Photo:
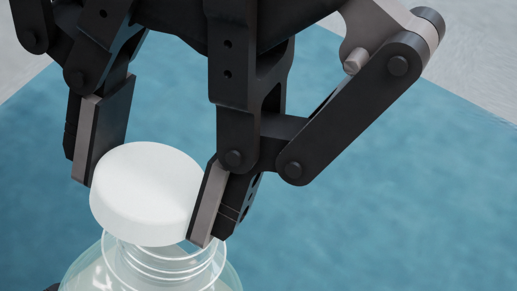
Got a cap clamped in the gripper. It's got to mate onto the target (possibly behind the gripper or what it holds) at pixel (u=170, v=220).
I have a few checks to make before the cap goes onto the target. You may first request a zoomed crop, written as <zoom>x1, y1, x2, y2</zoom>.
<zoom>0, 11, 280, 291</zoom>
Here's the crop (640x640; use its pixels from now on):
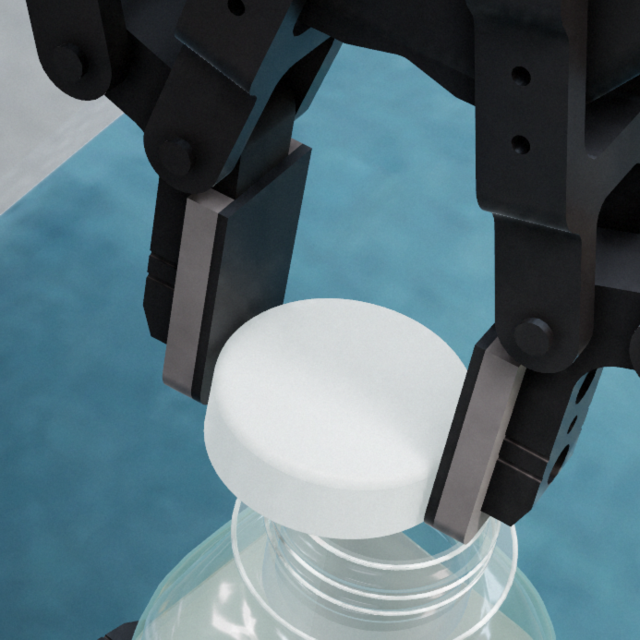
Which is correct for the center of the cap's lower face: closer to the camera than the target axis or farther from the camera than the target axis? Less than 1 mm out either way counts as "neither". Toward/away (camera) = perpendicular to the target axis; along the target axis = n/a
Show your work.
Lower end at (336,439), target at (389,479)
Gap along the axis ≈ 1.7 mm
Pushed straight on, it lands at (335,447)
Its miss has a component of 21.4 px farther from the camera
Scale that way ≈ 5.24 px/mm
Offset = 21.4 / 5.24 = 4.1 mm
So: Farther
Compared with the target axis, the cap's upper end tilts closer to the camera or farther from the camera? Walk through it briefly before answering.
If it were straight, the cap would be seen about 40° from end-on
It's seen about 44° from end-on
Its upper end leans 44 - 40 = 4° farther from the camera, so its lower end points closer to the camera
So: Farther
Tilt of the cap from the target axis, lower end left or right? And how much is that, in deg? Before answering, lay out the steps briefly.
Lower end at (336,439)
10 mm back along its center line: (346,392)
If it were straight, that would be at (344,396)
The difference has a component of 1.2 px right
At about 6.93 px/mm, that's 1.2 / 6.93 = 0.2 mm
Its upper end leans asin(0.2 / 10) = 1° that way, so its lower end points left
So: 1° left
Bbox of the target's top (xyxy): [280, 395, 495, 569]
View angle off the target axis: 39°
